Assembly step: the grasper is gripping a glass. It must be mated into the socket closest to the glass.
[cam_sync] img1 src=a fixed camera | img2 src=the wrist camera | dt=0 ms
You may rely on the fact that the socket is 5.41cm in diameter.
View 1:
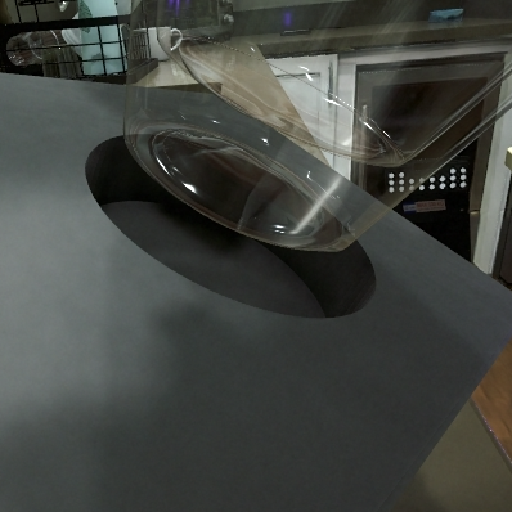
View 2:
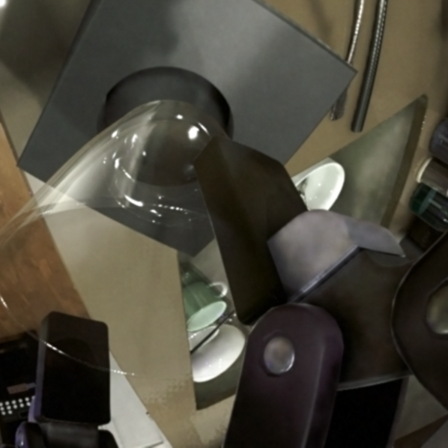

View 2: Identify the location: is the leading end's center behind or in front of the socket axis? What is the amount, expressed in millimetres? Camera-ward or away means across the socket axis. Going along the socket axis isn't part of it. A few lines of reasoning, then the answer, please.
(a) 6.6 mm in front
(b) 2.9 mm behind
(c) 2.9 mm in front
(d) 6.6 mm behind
View 2: leading end at (168, 150), socket at (164, 131)
View 1: leading end at (240, 181), socket at (237, 211)
Let g be the gap along the axis, d the offset away from view 2's camera, and s the offset to the right in view 2
s ≈ 2.3 mm
In view 2 it looks 7.0 mm out along the axis: 0.5 g + 0.87 d - 0.01 s = 7.0
In view 1 it looks 5.0 mm out along the axis: 0.92 g + 0.4 d + 0.02 s = 5.0
Solving: g = 2.5 mm, d = 6.6 mm
Answer: d
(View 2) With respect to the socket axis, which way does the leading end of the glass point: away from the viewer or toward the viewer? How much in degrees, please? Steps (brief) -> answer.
Leading end at (168, 150)
50 mm back along its center line: (154, 243)
If it were straight, that would be at (157, 243)
The difference has a component of 1.0 px away from the viewer
At about 2.35 px/mm, that's 1.0 / 2.35 = 0.4 mm
Its rear end leans asin(0.4 / 50) = 0° that way
Answer: 0°
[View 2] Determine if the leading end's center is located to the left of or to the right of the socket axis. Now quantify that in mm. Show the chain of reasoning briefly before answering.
Leading end at (168, 150), socket at (164, 131)
Gap along the axis ≈ 2.5 mm
Pushed straight in, it lands at (168, 146)
Its miss has a component of 5.9 px to the right
Scale that way ≈ 2.53 px/mm
Offset = 5.9 / 2.53 = 2.3 mm
Answer: 2.3 mm right
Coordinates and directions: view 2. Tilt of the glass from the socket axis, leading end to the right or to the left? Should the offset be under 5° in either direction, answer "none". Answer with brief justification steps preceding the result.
Leading end at (168, 150)
50 mm back along its center line: (154, 243)
If it were straight, that would be at (157, 243)
The difference has a component of 2.9 px to the left
At about 3.56 px/mm, that's 2.9 / 3.56 = 0.8 mm
Its rear end leans asin(0.8 / 50) = 1° that way, so its leading end points to the right
Answer: none
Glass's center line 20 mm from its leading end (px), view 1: (292, 77)
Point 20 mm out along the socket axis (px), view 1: (290, 104)
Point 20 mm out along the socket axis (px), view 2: (160, 160)
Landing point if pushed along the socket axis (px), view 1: (234, 193)
